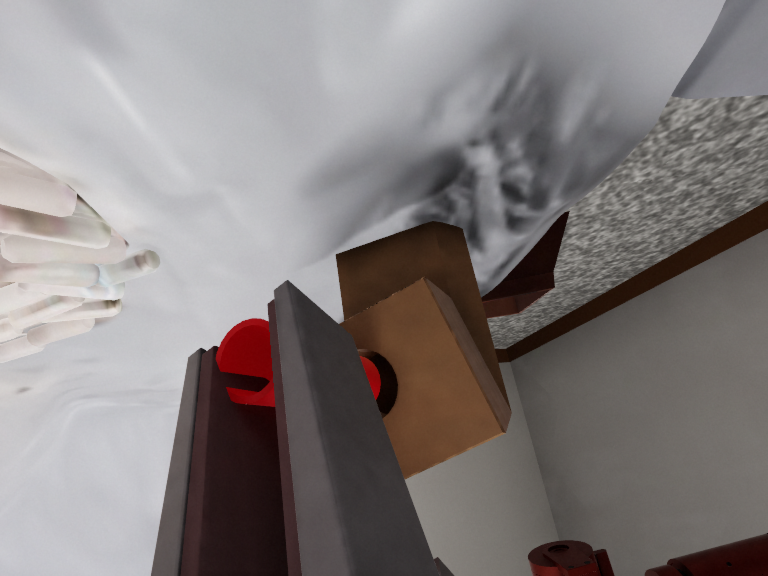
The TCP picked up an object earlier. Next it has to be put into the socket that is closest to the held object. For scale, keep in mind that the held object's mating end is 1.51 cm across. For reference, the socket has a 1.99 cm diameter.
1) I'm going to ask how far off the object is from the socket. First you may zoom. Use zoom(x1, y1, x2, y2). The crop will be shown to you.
zoom(210, 250, 430, 470)
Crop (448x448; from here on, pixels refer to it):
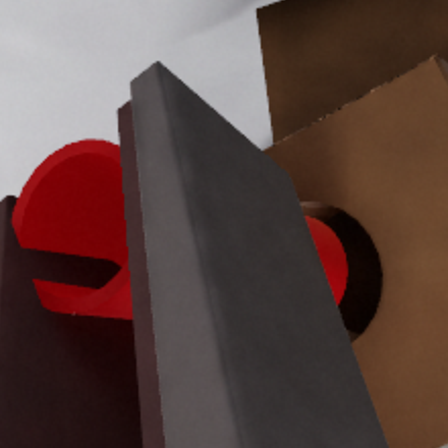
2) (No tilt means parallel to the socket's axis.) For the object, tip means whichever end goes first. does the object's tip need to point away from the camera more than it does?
yes
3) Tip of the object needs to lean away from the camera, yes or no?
Yes
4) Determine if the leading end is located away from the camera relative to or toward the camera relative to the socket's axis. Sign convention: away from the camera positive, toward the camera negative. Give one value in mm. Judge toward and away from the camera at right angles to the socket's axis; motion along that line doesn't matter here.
0.5
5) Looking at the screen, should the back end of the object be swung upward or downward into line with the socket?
downward
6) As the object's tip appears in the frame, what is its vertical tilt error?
Tip tilted down
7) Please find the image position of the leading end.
(297,274)
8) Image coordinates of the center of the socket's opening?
(309,278)
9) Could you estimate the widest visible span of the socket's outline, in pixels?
155 px
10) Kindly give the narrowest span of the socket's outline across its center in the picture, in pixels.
143 px
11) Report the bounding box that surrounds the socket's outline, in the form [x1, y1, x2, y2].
[239, 201, 382, 356]
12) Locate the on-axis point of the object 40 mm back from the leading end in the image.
(106,230)
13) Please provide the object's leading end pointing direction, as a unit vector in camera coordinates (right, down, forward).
[0.38, 0.28, 0.88]
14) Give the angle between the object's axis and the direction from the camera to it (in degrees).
27 deg
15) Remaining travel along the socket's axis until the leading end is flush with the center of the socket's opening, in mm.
3.0 mm
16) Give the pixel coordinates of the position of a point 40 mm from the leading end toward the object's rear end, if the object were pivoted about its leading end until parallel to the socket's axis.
(140,297)
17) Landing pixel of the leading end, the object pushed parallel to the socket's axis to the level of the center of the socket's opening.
(305,273)
